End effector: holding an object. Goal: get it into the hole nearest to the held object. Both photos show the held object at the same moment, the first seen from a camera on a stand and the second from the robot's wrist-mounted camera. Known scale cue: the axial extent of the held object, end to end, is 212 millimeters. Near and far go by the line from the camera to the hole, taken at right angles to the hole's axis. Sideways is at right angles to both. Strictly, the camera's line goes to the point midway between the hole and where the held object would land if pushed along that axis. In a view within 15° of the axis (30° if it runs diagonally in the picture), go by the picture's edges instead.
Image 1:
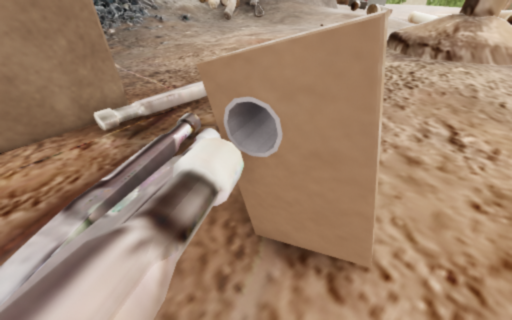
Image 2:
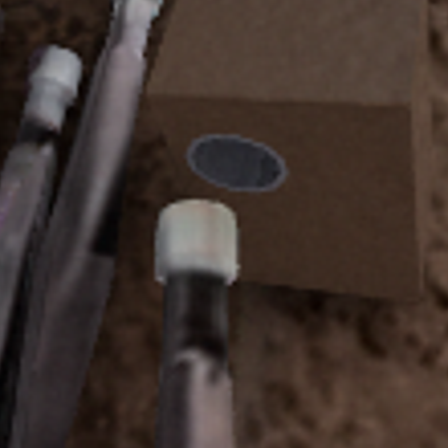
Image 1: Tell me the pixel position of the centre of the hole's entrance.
(251, 129)

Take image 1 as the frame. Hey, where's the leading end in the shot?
(220, 158)

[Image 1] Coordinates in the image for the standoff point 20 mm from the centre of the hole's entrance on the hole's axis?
(221, 155)

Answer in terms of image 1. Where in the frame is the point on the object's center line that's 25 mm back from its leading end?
(185, 201)

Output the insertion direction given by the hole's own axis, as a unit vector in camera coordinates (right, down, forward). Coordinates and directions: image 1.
[0.47, -0.53, 0.71]

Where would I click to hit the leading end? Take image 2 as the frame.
(196, 216)

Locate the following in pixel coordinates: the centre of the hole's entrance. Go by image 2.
(235, 164)

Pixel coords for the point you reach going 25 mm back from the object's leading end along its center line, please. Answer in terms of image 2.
(195, 305)

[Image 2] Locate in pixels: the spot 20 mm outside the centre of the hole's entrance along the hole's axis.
(218, 233)

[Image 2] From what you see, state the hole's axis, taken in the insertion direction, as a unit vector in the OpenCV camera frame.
[0.26, -0.79, 0.55]

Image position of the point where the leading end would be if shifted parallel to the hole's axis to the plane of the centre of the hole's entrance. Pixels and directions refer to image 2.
(207, 176)

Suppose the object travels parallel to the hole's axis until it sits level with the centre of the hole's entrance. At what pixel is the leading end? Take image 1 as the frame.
(237, 143)

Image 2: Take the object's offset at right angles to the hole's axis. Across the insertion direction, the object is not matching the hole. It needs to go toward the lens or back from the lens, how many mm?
Toward the lens, 9.3 mm.

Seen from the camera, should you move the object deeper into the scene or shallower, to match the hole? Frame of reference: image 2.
Shallower

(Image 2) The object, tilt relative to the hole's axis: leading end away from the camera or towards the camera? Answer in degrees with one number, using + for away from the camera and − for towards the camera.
+7

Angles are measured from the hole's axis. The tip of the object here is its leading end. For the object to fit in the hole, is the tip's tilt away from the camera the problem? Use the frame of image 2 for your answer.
Yes

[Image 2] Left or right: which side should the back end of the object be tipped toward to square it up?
Left
